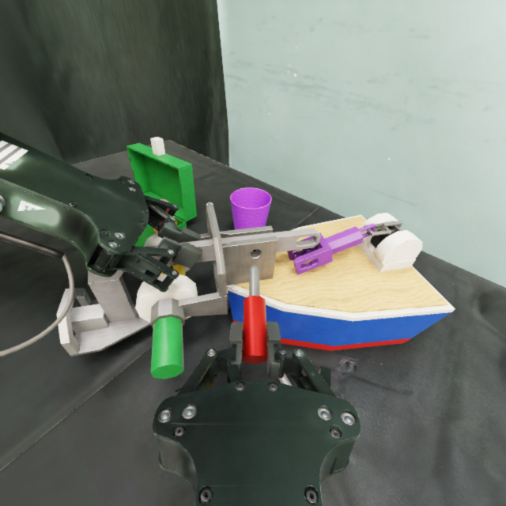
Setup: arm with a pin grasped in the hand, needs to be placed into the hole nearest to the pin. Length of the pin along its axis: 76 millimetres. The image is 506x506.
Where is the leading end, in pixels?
(254, 266)
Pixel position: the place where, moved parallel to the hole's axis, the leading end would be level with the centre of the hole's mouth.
(249, 252)
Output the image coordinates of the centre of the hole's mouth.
(255, 253)
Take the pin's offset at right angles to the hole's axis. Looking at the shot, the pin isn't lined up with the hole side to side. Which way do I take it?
Right
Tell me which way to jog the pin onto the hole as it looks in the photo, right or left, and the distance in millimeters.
Right, 4.9 millimeters
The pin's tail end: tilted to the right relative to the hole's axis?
No
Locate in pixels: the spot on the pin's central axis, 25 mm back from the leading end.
(254, 291)
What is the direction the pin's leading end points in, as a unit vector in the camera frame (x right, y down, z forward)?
[0.00, -0.75, 0.66]
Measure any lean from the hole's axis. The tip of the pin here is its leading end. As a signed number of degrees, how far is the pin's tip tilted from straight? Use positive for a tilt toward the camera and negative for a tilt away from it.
+2.1°
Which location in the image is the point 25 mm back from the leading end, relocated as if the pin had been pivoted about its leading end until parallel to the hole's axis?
(261, 289)
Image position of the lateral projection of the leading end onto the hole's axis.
(260, 267)
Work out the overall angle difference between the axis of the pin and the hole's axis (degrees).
14.4
